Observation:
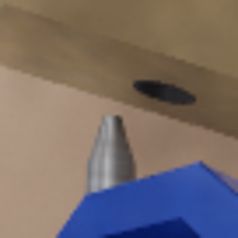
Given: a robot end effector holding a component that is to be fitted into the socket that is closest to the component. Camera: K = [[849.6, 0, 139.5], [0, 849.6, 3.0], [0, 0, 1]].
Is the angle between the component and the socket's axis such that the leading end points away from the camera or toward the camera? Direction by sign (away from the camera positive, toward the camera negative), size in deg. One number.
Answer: -3

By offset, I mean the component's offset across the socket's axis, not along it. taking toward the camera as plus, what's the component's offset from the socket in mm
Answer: -8.1 mm

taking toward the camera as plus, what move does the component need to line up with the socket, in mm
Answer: +8.1 mm

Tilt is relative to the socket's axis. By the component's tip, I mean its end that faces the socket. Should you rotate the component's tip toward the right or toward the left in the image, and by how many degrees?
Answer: Toward the right, 14°

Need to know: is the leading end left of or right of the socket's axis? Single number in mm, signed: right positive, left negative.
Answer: -6.3
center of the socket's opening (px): (164, 92)
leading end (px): (112, 116)
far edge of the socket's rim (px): (161, 100)
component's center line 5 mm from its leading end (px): (111, 151)
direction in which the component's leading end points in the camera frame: [0.01, -0.95, 0.32]
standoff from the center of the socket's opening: 3.1 mm
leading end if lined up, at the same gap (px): (159, 114)
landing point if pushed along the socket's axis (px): (117, 96)
